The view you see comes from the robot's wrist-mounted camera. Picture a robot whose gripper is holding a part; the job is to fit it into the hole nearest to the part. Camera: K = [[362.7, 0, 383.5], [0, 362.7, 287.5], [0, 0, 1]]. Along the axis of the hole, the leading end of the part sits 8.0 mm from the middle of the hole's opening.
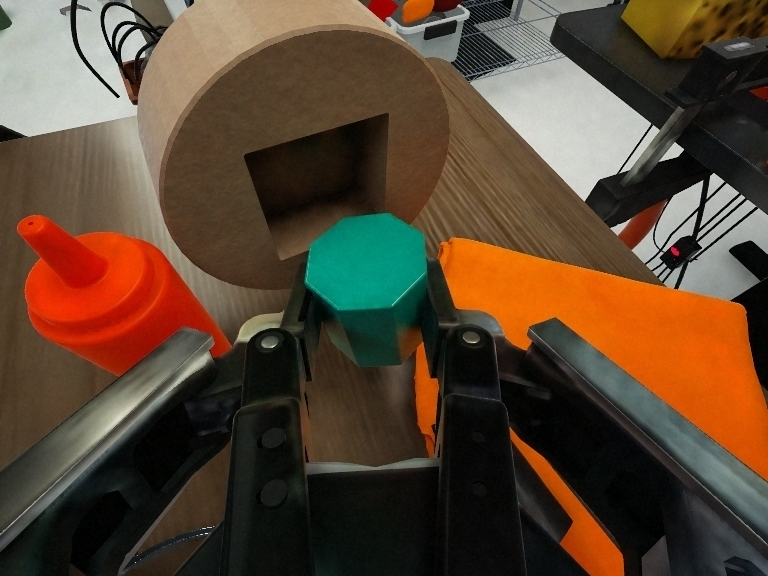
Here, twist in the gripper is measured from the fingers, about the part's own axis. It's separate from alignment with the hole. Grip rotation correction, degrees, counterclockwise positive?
-7°
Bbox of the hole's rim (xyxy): [242, 112, 389, 261]
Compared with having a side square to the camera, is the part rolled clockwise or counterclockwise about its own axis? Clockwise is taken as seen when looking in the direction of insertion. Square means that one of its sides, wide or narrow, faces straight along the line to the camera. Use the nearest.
Counterclockwise
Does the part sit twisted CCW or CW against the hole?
It sits twisted 7° CCW.
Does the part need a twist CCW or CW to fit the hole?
It needs a 7° twist CW.
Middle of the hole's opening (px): (328, 194)
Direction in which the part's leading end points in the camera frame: [-0.04, -0.81, 0.58]
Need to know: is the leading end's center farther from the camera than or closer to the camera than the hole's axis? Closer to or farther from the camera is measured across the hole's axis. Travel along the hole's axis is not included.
Farther
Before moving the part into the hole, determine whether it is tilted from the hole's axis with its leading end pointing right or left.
Right
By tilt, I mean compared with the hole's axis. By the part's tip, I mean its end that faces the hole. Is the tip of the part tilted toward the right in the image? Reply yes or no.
yes
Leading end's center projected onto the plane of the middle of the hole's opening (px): (363, 238)
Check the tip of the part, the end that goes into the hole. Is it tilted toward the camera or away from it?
Away from it
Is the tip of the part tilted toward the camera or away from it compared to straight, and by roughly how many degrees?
Away from the camera, 13°
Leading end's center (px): (373, 253)
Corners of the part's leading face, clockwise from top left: (339, 217), (393, 211), (400, 281), (357, 285)
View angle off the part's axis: 49 degrees
